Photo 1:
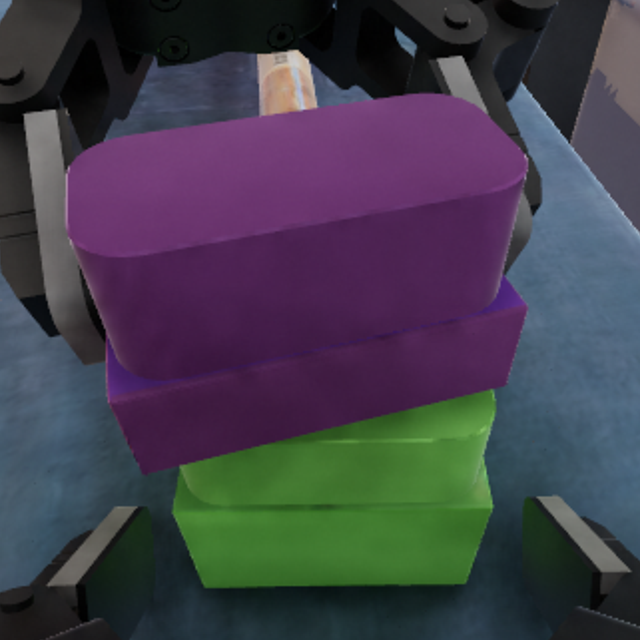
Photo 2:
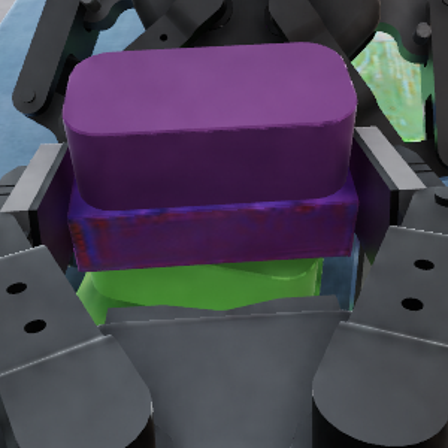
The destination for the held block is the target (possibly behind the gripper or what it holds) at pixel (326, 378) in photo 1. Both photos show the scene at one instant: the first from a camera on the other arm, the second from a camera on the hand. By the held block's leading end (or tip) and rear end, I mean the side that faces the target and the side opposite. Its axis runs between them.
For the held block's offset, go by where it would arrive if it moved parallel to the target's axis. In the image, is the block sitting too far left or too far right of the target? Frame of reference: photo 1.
Left
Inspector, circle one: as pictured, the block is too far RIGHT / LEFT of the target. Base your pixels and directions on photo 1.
Left
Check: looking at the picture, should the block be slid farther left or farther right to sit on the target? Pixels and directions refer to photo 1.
Farther right
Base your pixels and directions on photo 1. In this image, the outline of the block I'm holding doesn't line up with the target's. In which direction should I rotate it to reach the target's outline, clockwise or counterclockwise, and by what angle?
Clockwise, 16°.
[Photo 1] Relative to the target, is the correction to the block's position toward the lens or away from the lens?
Toward the lens
